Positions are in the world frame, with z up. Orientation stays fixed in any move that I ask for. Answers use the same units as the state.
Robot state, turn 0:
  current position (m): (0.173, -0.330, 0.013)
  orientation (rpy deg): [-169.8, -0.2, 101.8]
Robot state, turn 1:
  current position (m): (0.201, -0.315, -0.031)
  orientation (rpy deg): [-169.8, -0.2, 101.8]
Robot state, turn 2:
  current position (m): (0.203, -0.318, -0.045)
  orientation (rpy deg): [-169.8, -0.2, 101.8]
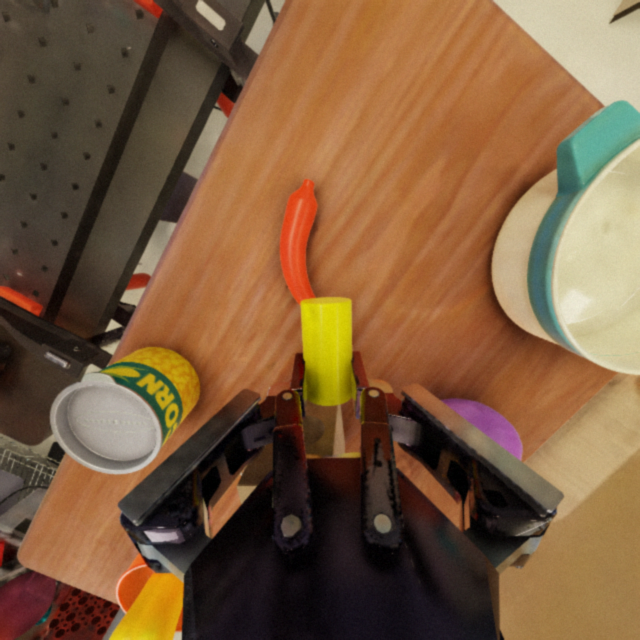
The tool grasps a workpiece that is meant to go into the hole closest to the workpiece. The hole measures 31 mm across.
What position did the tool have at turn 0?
(0.173, -0.330, 0.013)
